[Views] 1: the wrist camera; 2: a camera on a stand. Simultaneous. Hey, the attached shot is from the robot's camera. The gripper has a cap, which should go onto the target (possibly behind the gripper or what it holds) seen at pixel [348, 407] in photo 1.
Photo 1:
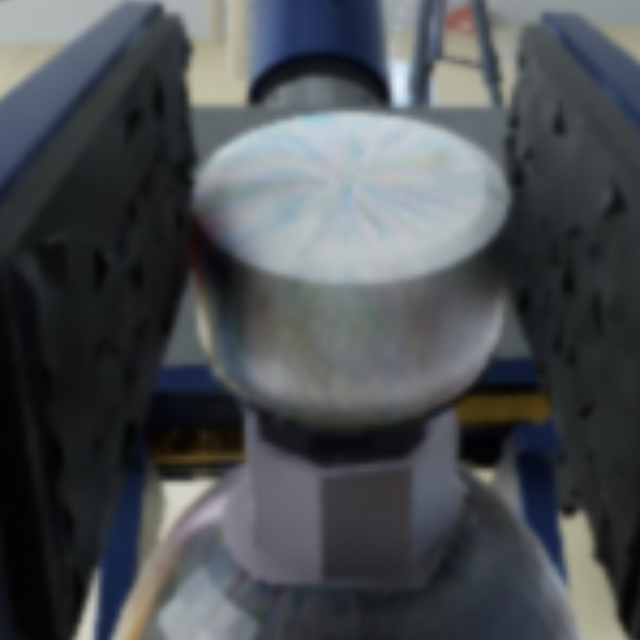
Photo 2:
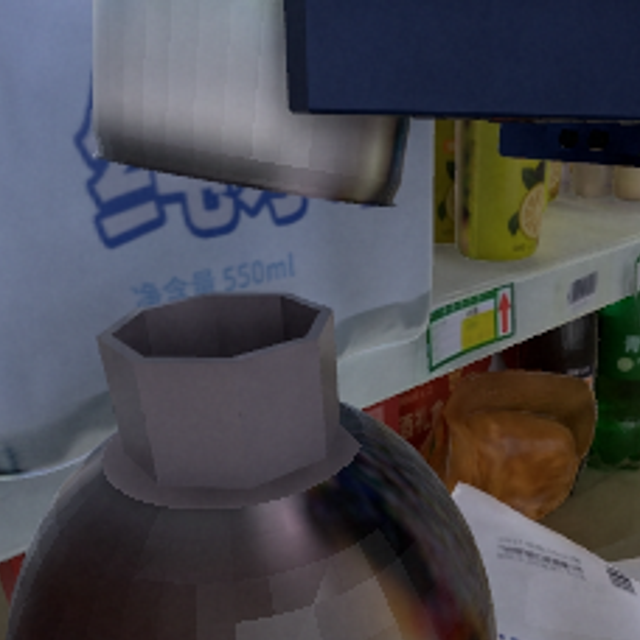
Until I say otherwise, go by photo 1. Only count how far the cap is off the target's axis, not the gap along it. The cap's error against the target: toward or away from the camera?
Toward
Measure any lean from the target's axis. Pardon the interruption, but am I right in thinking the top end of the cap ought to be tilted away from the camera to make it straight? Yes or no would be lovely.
Yes
